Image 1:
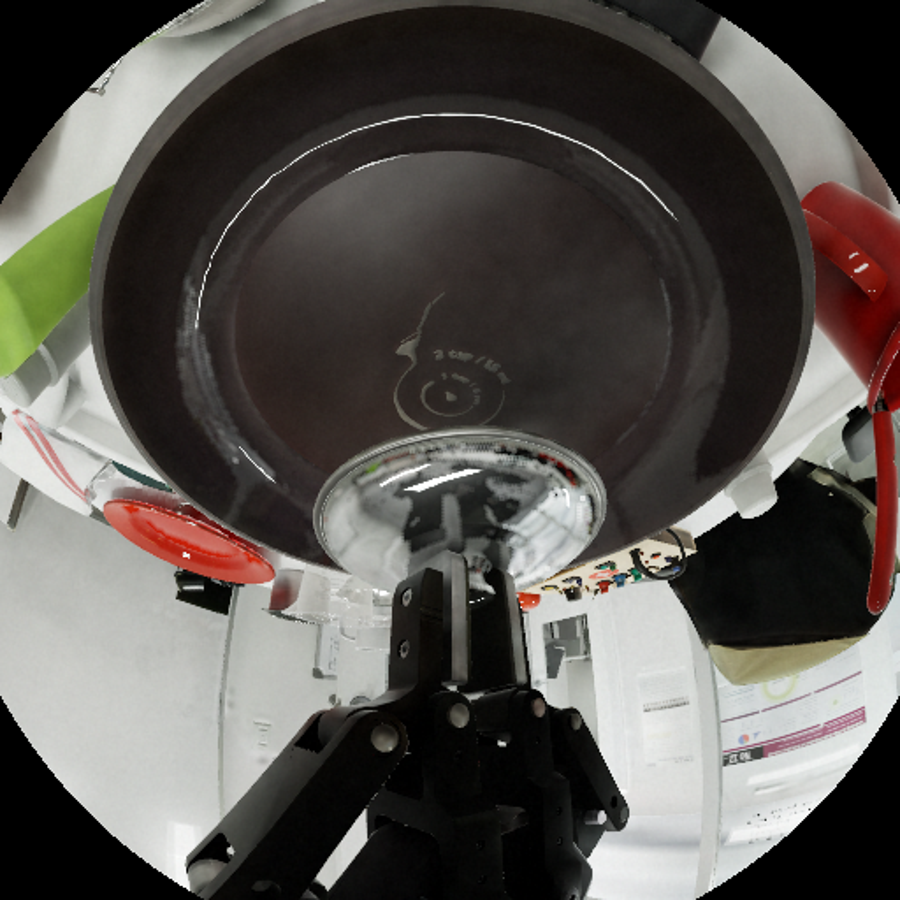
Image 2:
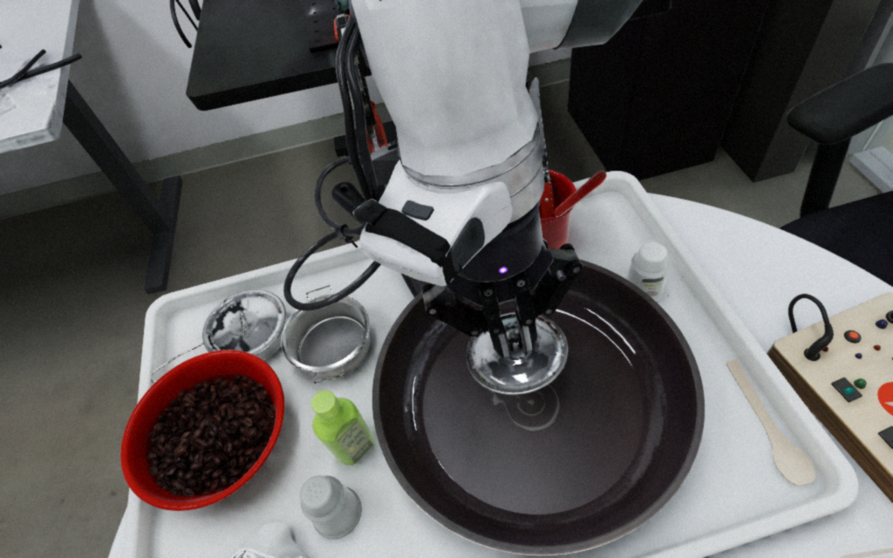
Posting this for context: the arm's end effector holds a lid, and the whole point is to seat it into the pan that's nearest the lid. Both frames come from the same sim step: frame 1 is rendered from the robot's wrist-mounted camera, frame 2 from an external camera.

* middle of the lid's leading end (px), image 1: (462, 536)
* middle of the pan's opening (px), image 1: (457, 480)
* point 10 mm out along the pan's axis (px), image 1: (457, 501)
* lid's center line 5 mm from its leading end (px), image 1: (463, 549)
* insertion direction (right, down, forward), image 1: [-0.01, -0.80, 0.60]
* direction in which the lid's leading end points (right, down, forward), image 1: [-0.04, -0.69, 0.72]
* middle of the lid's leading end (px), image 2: (516, 351)
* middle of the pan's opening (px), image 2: (529, 376)
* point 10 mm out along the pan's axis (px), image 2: (530, 371)
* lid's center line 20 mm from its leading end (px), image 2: (513, 338)
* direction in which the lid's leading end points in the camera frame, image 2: [0.22, 0.69, 0.69]
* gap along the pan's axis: 31.4 mm
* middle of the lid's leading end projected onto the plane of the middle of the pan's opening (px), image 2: (516, 367)
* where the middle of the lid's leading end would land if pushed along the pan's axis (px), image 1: (459, 457)
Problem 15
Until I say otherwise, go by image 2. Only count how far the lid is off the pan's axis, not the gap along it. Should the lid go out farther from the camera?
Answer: No
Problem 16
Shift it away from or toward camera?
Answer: Toward
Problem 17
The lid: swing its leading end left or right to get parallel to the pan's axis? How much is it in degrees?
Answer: left, 7°
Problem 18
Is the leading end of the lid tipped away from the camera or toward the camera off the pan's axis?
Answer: toward
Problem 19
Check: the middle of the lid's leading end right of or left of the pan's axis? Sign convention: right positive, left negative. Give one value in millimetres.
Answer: -12.6
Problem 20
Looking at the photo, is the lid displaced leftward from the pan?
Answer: Yes
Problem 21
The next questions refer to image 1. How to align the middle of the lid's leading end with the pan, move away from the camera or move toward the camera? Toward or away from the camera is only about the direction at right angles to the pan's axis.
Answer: away
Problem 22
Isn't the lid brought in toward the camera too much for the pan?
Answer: Yes
